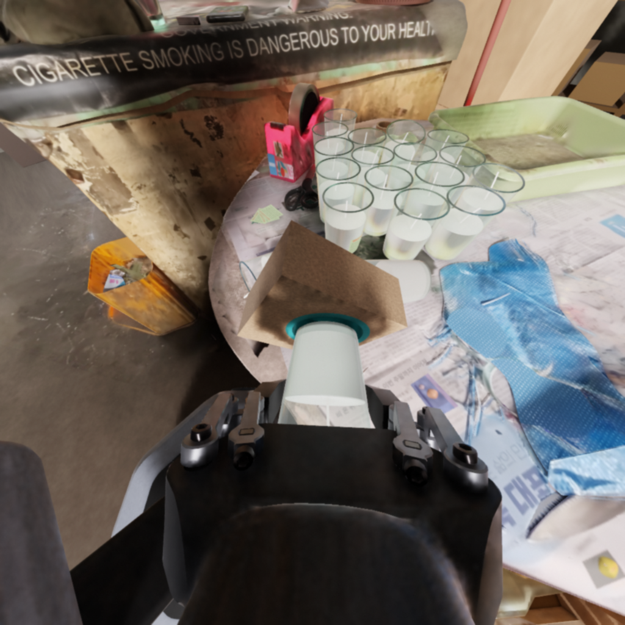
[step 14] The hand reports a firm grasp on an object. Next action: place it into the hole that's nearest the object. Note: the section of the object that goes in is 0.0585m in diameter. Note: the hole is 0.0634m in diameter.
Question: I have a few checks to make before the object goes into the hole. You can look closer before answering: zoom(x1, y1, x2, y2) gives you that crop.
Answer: zoom(220, 270, 400, 450)
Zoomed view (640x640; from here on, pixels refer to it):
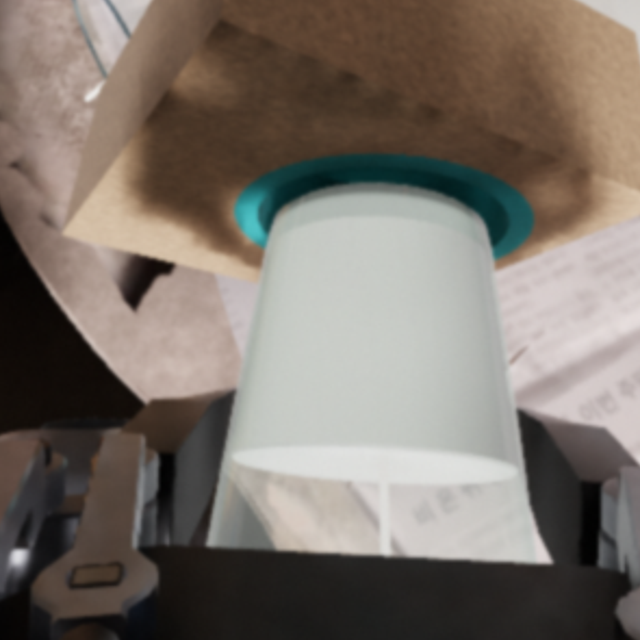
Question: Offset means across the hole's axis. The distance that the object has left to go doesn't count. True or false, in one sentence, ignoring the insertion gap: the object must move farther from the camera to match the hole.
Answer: True, it must move farther from the camera.
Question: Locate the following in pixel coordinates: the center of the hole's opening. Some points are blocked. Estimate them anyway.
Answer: (381, 226)
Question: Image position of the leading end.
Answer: (378, 228)
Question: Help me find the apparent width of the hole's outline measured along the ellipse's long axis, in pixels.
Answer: 252
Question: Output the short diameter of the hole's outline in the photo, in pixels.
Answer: 103
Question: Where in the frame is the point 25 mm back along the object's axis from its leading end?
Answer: (376, 326)
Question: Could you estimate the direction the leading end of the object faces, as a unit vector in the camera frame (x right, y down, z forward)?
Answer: [0.06, -0.86, 0.50]
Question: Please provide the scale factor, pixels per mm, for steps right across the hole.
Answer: 3.9
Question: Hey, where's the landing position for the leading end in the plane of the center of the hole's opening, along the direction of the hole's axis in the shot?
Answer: (378, 222)
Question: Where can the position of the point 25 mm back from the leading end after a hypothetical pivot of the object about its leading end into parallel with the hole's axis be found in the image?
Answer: (375, 327)
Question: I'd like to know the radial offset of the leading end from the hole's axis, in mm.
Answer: 2.8
